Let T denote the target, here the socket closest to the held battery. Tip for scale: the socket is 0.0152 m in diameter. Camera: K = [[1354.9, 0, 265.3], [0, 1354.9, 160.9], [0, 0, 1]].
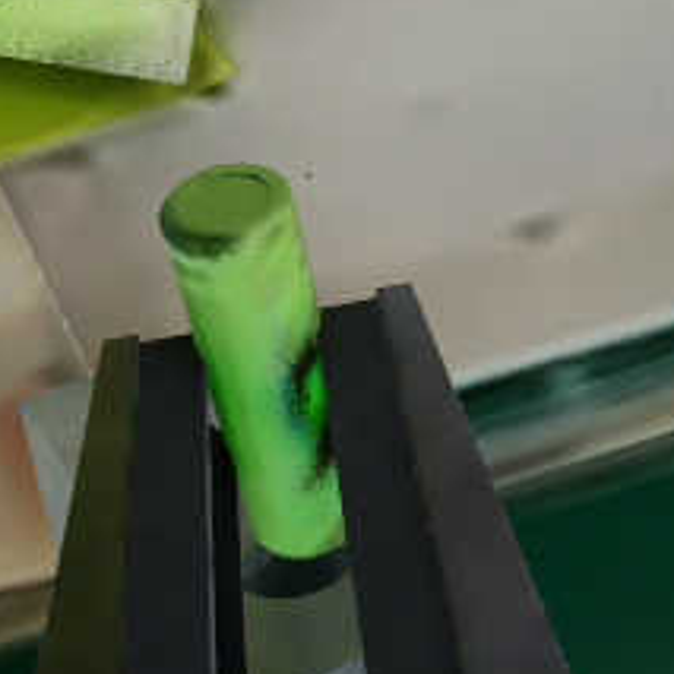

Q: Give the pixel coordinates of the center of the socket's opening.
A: (294,563)
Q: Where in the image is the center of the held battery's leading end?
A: (306,514)
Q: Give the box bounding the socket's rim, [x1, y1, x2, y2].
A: [235, 530, 353, 598]
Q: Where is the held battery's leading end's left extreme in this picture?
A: (250,528)
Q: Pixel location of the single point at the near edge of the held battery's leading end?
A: (317,560)
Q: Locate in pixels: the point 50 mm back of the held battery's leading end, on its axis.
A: (227,215)
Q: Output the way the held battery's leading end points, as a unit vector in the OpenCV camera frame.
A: [0.19, 0.79, 0.58]
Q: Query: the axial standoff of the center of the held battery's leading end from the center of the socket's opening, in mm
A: 4 mm
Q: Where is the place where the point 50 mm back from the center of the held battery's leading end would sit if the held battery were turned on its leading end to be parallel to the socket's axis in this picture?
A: (231,144)
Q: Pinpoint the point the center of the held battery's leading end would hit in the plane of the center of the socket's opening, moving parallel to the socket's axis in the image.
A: (311,541)
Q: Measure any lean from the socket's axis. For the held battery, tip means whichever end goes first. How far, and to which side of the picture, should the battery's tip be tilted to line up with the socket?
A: 2° to the left
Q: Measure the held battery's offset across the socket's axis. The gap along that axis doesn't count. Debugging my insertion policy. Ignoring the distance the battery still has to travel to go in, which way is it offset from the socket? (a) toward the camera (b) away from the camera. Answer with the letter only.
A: b
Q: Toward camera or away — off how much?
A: 4 mm away from the camera.
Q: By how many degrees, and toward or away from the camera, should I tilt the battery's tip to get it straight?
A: 21 degrees, toward the camera.
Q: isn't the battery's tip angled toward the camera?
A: no
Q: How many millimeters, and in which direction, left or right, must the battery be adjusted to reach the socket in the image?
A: 3 mm, left
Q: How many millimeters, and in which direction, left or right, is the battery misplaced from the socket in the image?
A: 3 mm, right
